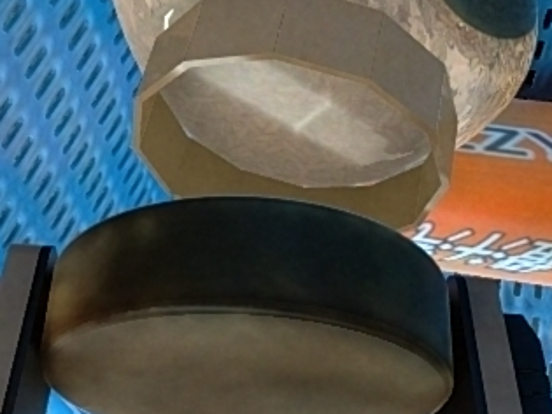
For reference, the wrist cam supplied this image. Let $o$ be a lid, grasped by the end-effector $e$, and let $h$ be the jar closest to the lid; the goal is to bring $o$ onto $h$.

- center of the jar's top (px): [283, 165]
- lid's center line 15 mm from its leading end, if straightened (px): [229, 377]
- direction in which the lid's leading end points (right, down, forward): [0.06, -0.89, 0.44]
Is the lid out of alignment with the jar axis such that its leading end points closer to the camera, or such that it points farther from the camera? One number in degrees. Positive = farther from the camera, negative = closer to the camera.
1
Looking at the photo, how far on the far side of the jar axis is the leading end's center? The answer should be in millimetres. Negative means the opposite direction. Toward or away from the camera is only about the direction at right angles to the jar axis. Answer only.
0.7
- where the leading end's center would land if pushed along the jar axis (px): [280, 166]
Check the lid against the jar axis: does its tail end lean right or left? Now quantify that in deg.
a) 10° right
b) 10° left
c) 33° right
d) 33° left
a
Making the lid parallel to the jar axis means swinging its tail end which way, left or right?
left
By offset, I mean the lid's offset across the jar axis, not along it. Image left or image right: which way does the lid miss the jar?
Image left
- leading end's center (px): [249, 295]
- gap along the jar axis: 26.8 mm
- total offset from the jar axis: 0.9 mm
